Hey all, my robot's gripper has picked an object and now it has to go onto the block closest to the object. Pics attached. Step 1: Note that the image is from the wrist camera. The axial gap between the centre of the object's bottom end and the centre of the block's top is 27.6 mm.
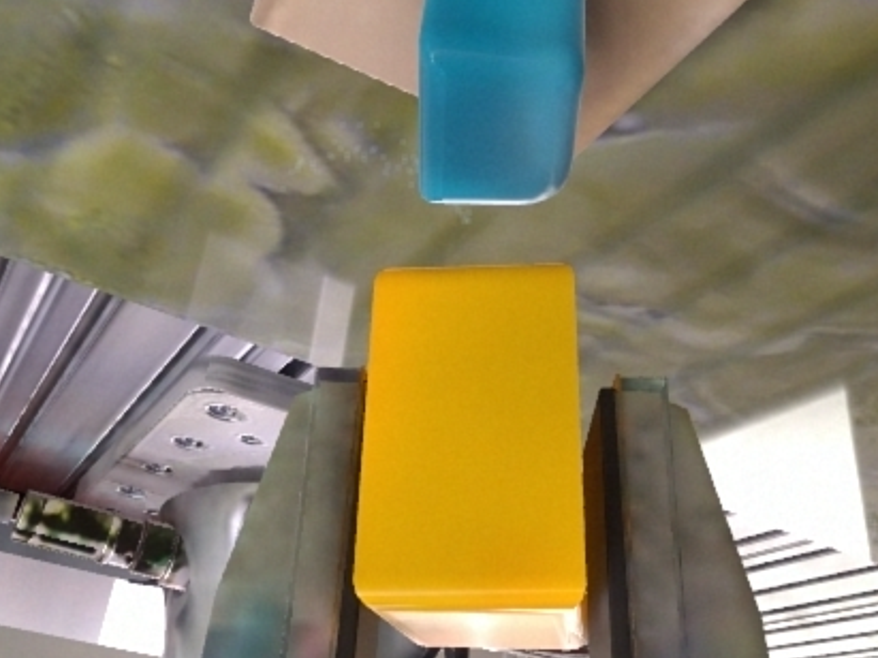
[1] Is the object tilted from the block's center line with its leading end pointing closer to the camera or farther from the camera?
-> closer
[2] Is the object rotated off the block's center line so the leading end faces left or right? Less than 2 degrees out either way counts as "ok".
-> left
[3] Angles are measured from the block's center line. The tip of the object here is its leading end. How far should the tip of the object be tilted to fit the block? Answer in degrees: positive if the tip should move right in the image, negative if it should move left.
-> +4°
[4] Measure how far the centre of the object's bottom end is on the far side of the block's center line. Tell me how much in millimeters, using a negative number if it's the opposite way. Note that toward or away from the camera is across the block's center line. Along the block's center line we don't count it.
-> -2
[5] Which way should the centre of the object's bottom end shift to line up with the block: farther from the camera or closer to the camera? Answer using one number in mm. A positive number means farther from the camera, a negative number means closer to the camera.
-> 2
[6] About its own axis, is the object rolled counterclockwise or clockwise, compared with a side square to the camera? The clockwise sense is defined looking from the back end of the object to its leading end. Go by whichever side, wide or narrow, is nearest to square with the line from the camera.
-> counterclockwise
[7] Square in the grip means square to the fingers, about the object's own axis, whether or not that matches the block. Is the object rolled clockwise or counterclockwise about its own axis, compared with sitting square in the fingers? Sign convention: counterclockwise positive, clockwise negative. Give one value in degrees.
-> 6
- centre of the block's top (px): (495, 145)
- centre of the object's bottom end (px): (485, 327)
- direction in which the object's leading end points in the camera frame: [0.04, -0.89, 0.46]
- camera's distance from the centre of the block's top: 12.1 cm
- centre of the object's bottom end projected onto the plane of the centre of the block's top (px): (500, 137)
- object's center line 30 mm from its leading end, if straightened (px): (463, 609)
